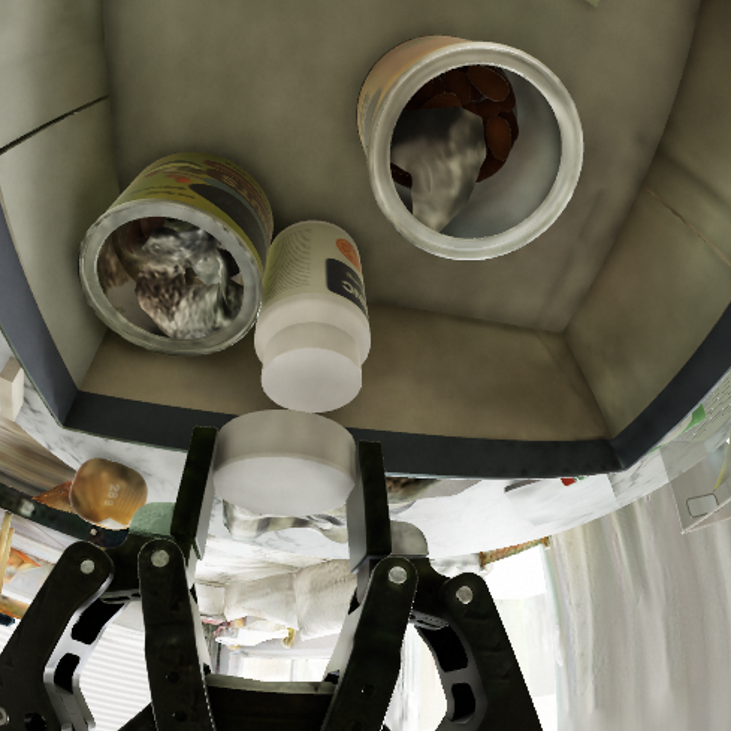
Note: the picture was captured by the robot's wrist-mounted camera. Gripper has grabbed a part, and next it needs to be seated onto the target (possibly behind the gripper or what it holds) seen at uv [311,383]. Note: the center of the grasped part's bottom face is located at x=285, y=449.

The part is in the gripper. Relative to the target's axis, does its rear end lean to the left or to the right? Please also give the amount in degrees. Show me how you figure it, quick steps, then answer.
Leading end at x=285, y=449
10 mm back along its center line: x=283, y=475
If it were straight, that would be at x=283, y=475
The difference has a component of 0.1 px to the right
At about 3.09 px/mm, that's 0.1 / 3.09 = 0.0 mm
Its rear end leans asin(0.0 / 10) = 0° that way
=> 0°

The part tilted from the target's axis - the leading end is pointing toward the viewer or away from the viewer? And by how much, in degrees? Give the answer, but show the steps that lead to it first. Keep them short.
Leading end at x=285, y=449
10 mm back along its center line: x=283, y=475
If it were straight, that would be at x=283, y=475
The difference has a component of 0.2 px away from the viewer
At about 1.39 px/mm, that's 0.2 / 1.39 = 0.1 mm
Its rear end leans asin(0.1 / 10) = 1° that way, so its leading end points toward the viewer
=> toward, 1°

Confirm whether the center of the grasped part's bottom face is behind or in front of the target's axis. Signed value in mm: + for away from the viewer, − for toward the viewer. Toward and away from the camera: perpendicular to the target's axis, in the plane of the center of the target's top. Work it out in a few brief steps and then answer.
Leading end at x=285, y=449, target at x=311, y=383
Gap along the axis ≈ 36.1 mm
Pushed straight on, it lands at x=290, y=369
Its miss has a component of 13.2 px toward the viewer
Scale that way ≈ 1.65 px/mm
Offset = 13.2 / 1.65 = 8.0 mm
=> -8.0
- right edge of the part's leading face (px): x=354, y=451
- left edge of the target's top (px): x=260, y=381
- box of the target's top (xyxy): [261, 348, 362, 413]
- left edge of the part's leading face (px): x=216, y=445
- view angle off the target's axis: 50°
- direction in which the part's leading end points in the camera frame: [0.08, -0.73, 0.67]
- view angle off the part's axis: 60°
